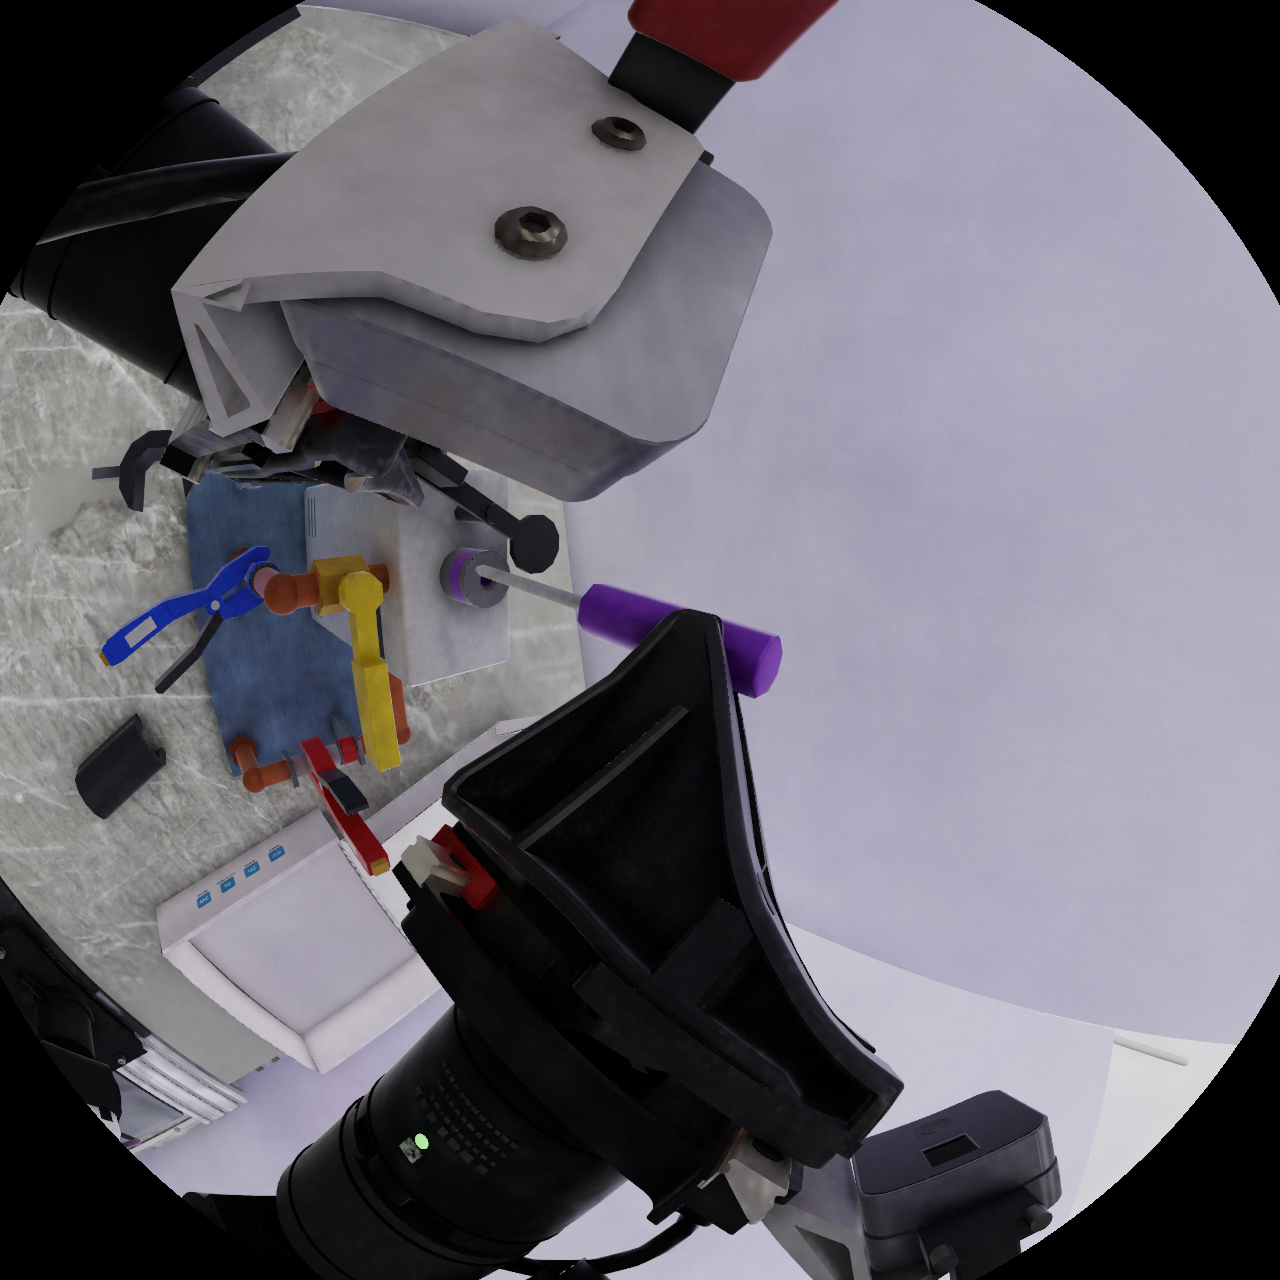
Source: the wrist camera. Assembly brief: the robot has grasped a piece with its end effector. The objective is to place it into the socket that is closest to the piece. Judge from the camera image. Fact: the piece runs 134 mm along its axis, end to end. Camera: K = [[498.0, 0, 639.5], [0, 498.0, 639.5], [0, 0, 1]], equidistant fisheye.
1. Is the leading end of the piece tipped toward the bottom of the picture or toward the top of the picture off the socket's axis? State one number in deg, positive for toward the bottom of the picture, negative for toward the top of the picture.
-4.4

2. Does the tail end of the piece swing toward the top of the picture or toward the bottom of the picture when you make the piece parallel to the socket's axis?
Up

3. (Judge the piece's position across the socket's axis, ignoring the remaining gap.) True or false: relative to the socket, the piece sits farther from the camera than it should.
False

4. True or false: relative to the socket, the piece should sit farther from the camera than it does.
True

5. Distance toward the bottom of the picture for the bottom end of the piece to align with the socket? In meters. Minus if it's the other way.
+0.004

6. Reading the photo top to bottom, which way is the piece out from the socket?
Toward the top

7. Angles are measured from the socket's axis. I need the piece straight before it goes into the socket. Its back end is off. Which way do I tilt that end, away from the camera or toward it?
Toward the camera.

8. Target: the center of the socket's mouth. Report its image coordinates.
(487, 579)

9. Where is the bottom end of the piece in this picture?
(477, 568)

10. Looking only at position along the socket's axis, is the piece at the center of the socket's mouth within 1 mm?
No

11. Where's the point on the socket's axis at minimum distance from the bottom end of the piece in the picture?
(510, 584)

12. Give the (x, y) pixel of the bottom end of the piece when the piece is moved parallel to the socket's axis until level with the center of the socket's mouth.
(456, 564)
